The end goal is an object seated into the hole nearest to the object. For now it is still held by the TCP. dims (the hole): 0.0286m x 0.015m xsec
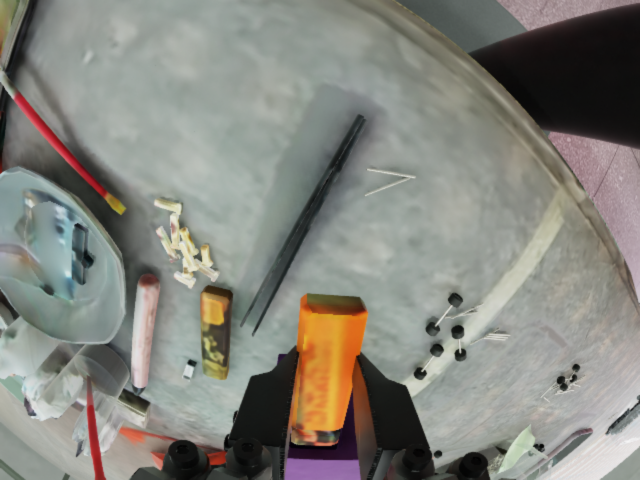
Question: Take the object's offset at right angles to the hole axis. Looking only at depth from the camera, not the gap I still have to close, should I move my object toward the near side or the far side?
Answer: Toward the far side.
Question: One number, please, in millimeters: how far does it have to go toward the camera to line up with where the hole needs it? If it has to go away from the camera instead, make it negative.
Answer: -2.4 mm
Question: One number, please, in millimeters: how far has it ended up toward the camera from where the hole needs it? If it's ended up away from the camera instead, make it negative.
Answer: +2.4 mm
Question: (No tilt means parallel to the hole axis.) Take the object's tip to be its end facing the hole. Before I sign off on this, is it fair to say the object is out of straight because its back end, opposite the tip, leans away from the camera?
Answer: Yes
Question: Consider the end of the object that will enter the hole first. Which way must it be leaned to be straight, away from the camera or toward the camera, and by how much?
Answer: Away from the camera, 7°
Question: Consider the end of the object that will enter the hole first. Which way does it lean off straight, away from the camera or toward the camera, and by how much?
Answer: Toward the camera, 7°
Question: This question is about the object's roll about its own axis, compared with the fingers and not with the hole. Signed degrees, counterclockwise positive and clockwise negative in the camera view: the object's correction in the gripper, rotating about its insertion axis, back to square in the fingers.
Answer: -4°
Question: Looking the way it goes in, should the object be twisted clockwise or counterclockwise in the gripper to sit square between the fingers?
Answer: It should be twisted clockwise in the gripper.
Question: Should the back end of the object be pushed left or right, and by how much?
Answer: Left, 2°
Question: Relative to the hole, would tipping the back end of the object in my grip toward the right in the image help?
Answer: No
